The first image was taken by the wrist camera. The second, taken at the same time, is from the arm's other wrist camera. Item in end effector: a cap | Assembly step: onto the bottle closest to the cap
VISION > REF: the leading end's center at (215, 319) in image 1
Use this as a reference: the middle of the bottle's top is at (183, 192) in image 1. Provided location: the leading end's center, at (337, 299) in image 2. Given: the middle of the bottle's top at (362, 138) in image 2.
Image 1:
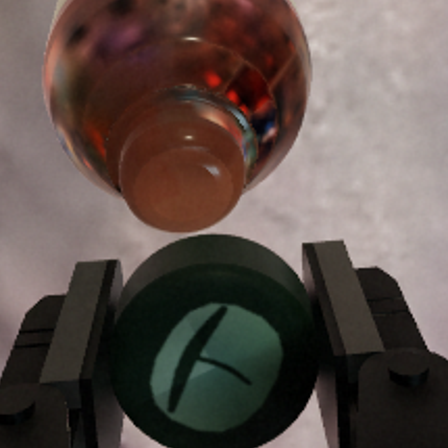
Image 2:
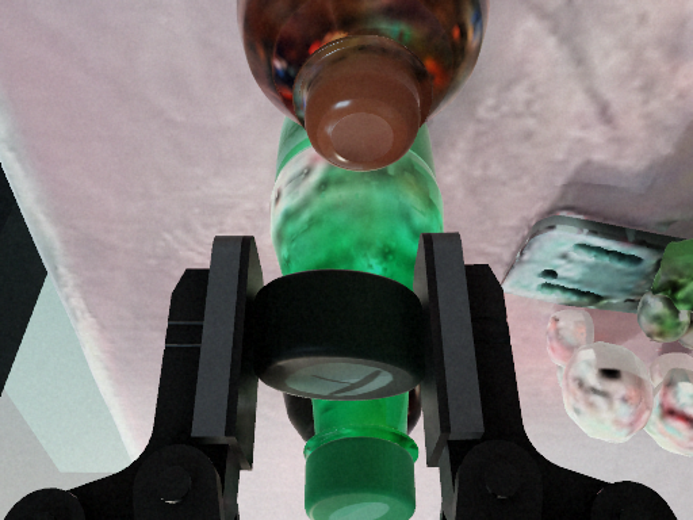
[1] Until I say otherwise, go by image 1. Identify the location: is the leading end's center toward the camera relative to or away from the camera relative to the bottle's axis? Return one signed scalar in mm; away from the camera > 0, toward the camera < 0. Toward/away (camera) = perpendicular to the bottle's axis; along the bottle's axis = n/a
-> -4
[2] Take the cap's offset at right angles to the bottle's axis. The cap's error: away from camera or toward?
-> Toward the camera.
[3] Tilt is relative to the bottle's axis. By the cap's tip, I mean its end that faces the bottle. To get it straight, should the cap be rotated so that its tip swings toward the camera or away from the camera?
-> Toward the camera
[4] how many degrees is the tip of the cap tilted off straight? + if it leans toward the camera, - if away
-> -15.6°
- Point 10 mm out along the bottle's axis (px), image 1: (184, 222)
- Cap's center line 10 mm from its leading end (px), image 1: (217, 350)
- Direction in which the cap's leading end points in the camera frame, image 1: [-0.09, -0.13, 0.99]
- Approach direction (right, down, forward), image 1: [-0.11, -0.39, 0.91]
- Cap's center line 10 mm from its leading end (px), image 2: (337, 350)
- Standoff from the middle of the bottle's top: 42 mm
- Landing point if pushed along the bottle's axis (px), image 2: (340, 153)
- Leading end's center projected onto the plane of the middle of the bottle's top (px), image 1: (205, 172)
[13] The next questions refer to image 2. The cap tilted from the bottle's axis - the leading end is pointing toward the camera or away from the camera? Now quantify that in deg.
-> 15.7° toward
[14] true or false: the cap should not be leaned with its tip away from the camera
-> false
